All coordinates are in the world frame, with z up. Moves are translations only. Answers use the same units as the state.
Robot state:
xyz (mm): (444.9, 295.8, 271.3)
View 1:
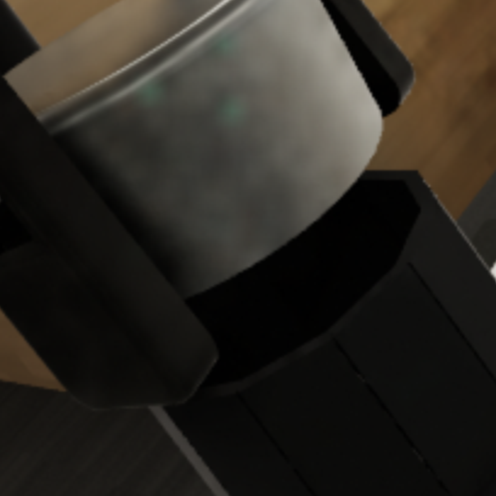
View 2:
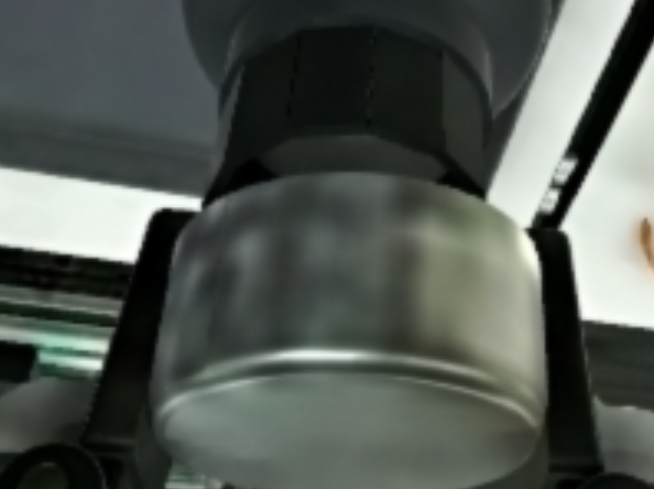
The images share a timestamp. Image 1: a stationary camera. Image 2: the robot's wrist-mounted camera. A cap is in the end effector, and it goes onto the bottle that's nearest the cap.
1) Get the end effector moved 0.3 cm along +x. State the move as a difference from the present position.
(3.0, 0.0, 0.0)

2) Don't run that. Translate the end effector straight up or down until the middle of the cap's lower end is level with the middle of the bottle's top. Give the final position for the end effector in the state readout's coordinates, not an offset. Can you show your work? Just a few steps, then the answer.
Now at (444.9, 295.8, 271.3)
Move by (0.0, 0.0, -12.3)
x: 444.9 + 0.0 = 444.9
y: 295.8 + 0.0 = 295.8
z: 271.3 - 12.3 = 259.0
Final answer: (444.9, 295.8, 259.0)
